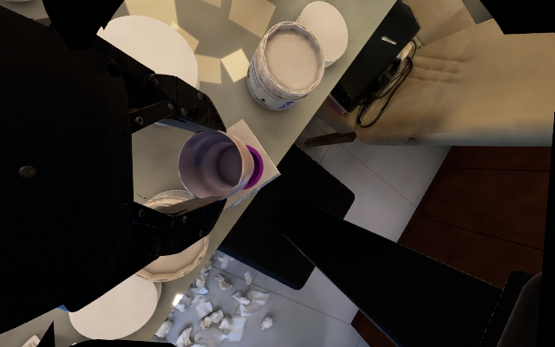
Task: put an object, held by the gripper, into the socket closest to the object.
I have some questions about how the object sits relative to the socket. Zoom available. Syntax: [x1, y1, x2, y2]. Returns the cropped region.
[190, 130, 290, 230]
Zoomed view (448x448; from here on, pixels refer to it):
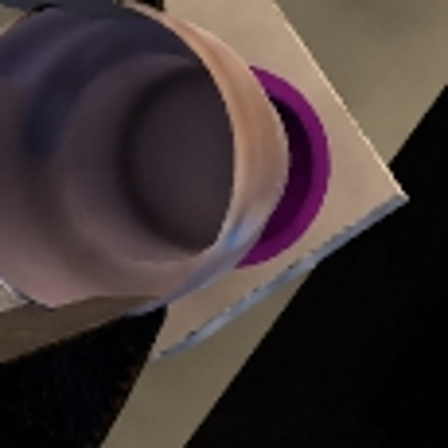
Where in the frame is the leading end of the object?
(204, 157)
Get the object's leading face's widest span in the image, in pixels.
177 px
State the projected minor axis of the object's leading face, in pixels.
165 px
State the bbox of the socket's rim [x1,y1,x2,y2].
[144, 80, 313, 251]
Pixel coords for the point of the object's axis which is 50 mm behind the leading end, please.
(103, 159)
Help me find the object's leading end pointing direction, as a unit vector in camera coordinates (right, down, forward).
[0.20, -0.05, 0.98]
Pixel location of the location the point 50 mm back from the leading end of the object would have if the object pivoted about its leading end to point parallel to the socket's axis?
(133, 133)
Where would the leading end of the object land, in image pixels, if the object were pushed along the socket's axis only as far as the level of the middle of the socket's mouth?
(226, 165)
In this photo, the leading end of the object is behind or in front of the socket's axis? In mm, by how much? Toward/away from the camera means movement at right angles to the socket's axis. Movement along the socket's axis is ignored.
Behind, 0.4 mm
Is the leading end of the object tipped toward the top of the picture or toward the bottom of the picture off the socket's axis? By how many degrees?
Up, 8°
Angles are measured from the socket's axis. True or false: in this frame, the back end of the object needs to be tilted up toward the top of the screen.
True
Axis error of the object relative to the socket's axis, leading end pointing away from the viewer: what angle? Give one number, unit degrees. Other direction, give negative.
-5
